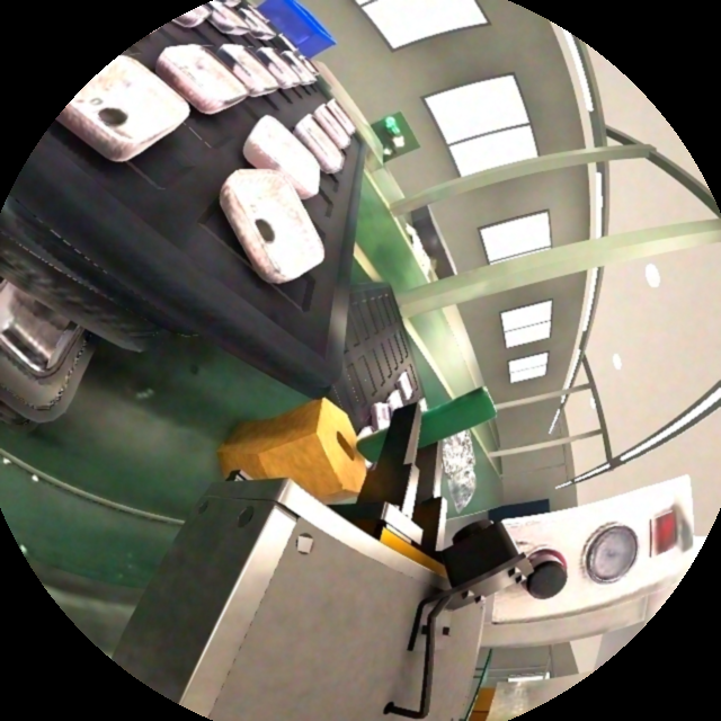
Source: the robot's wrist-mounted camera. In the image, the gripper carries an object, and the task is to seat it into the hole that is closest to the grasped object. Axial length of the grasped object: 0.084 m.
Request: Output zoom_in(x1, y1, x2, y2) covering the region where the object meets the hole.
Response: zoom_in(300, 370, 470, 540)
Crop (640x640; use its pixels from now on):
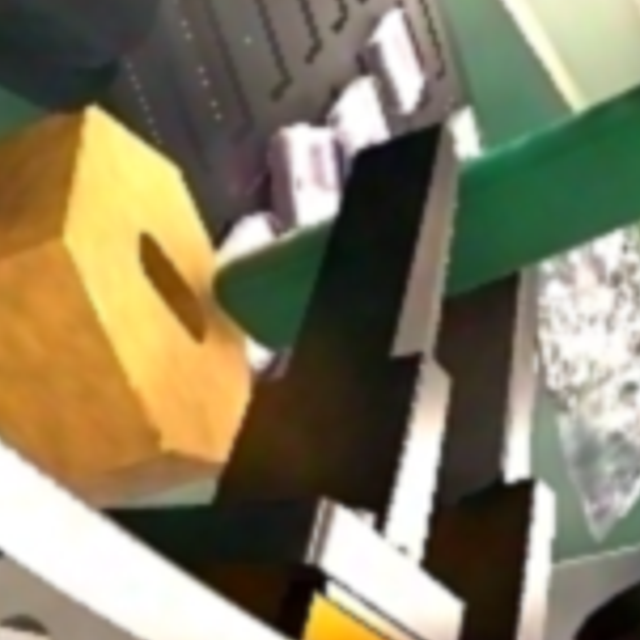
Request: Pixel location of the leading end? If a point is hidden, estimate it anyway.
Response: (243, 308)
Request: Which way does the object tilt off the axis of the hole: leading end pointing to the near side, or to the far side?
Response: far side
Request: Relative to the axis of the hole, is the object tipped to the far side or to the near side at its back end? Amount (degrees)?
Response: 13.9° to the near side
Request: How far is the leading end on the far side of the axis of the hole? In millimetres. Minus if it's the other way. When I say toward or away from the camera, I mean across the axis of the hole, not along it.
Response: 18
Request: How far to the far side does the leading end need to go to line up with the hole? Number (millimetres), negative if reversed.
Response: -18
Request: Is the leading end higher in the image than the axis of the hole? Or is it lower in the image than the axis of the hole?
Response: lower
